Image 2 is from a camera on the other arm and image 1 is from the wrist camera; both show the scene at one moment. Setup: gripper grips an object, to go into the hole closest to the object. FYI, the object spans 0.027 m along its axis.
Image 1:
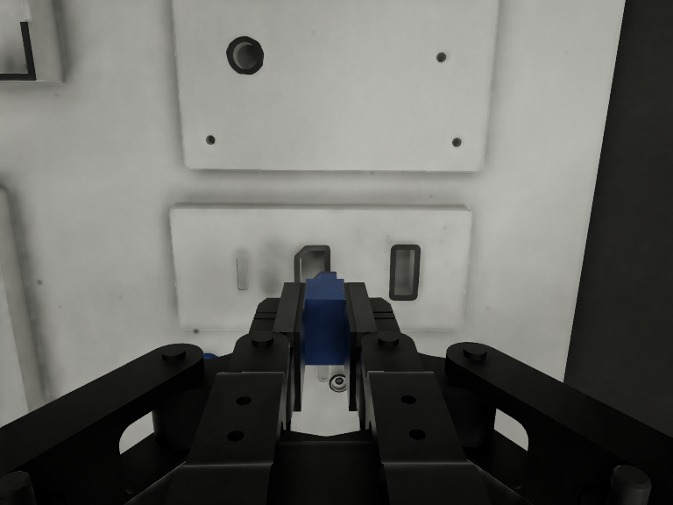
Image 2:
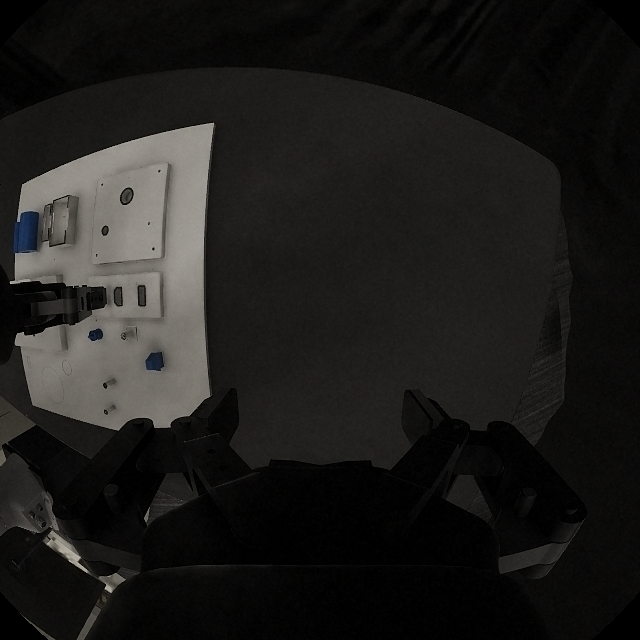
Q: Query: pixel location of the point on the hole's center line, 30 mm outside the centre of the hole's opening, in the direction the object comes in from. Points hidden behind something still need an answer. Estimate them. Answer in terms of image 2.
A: (101, 298)
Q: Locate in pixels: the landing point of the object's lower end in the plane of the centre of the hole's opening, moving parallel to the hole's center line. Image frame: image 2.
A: (121, 294)
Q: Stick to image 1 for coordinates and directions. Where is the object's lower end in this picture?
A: (324, 295)
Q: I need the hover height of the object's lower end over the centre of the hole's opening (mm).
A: 31.1 mm
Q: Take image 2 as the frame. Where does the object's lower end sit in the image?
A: (104, 295)
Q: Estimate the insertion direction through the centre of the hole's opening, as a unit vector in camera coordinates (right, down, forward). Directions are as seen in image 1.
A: [-0.02, -0.30, 0.95]
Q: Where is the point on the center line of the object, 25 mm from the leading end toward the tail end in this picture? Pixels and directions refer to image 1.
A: (324, 330)
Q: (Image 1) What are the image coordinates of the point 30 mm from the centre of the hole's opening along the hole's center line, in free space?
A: (309, 302)
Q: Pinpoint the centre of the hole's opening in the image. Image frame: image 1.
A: (312, 272)
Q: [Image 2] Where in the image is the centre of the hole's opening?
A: (118, 296)
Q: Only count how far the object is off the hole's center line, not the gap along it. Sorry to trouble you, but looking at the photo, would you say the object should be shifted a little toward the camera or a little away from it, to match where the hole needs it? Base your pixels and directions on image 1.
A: away
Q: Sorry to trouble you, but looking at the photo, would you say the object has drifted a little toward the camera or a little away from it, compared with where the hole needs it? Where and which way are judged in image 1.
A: toward
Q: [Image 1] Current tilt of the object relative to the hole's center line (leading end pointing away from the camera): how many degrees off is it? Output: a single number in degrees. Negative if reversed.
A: -1
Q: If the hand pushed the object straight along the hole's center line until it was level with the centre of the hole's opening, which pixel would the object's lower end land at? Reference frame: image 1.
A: (324, 265)
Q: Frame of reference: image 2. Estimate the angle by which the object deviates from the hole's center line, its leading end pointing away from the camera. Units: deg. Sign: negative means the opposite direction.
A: 0
